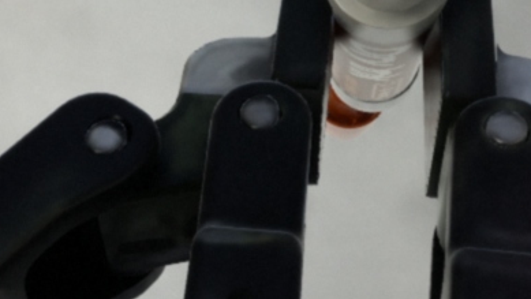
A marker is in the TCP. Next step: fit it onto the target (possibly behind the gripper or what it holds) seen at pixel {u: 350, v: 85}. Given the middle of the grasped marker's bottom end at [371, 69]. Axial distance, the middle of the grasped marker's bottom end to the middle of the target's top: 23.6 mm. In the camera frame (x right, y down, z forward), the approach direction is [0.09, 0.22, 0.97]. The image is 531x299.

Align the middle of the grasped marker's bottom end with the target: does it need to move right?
no
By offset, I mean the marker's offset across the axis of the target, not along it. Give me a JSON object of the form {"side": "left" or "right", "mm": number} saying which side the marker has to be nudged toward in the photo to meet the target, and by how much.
{"side": "left", "mm": 3.4}
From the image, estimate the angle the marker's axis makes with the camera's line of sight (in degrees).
9
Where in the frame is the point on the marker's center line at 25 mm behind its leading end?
[375, 49]
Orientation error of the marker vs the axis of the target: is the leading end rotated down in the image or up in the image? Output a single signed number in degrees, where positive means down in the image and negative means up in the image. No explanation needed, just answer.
-5
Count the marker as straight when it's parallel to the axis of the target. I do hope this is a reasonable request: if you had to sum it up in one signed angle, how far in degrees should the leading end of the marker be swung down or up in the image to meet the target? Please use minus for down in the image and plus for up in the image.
-5°
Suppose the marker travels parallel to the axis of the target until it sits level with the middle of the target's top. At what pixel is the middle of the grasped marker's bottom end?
[365, 94]
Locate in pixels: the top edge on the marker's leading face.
[370, 27]
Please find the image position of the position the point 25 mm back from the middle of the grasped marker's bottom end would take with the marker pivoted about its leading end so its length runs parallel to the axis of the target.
[380, 37]
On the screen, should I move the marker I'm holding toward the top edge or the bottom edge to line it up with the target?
top
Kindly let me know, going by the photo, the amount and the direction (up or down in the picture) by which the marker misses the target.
Down, 2.2 mm
